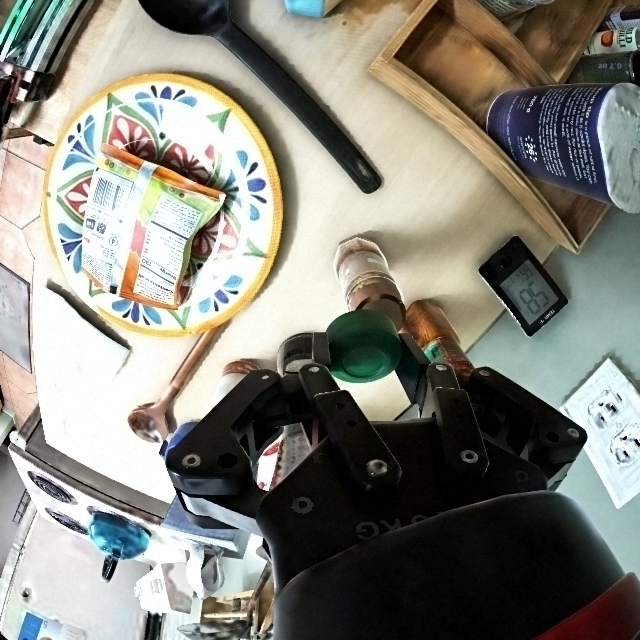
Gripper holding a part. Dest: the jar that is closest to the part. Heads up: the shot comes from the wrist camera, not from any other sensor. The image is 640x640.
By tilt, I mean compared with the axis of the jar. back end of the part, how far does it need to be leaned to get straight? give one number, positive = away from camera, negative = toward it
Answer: -8°
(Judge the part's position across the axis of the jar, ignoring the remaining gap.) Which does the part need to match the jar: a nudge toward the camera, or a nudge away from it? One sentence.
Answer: It needs a nudge away from the camera.
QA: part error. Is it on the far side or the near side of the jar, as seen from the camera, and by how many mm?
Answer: Near side, 10 mm
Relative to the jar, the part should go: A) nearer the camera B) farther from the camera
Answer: B
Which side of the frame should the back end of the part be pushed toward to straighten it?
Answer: Right
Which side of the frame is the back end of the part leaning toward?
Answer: Left
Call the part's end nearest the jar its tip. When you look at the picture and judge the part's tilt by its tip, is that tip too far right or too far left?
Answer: The tip is too far right.
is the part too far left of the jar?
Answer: yes
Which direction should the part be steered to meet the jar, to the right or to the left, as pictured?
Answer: It should be steered to the right.
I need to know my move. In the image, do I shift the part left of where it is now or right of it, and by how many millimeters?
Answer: Right of it, 14 mm
